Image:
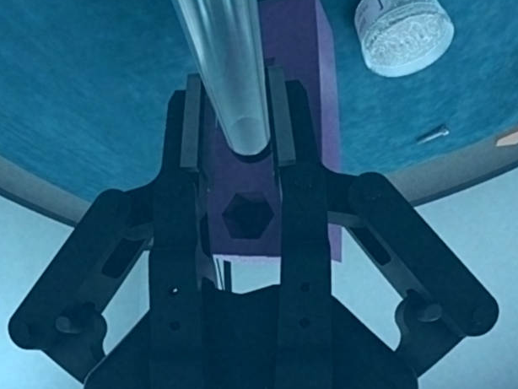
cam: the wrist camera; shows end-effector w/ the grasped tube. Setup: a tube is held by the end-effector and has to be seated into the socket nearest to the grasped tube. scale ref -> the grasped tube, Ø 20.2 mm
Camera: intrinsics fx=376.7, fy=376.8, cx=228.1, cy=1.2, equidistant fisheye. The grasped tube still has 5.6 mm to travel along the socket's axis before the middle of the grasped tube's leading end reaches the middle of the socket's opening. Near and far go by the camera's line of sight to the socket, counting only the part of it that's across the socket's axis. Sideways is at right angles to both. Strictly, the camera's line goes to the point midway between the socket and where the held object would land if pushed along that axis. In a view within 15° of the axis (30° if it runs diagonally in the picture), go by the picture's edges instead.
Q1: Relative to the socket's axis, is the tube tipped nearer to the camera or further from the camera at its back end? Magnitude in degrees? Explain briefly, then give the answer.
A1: Leading end at [248, 135]
50 mm back along its center line: [236, 87]
If it were straight, that would be at [193, 80]
The difference has a component of 29.5 px nearer to the camera
At about 2.05 px/mm, that's 29.5 / 2.05 = 14.4 mm
Its back end leans asin(14.4 / 50) = 17° that way, so its leading end points further from the camera
So: 17 deg nearer
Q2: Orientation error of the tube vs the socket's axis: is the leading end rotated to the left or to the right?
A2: Left
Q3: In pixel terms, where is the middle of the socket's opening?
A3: [253, 138]
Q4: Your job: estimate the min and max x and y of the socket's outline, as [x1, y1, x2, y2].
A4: [229, 115, 278, 163]
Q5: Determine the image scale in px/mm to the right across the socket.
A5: 2.1
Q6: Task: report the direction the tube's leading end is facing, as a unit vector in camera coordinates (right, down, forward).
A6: [0.12, 0.63, 0.76]
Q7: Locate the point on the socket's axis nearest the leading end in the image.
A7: [248, 134]
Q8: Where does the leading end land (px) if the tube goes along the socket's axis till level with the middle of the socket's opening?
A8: [252, 139]
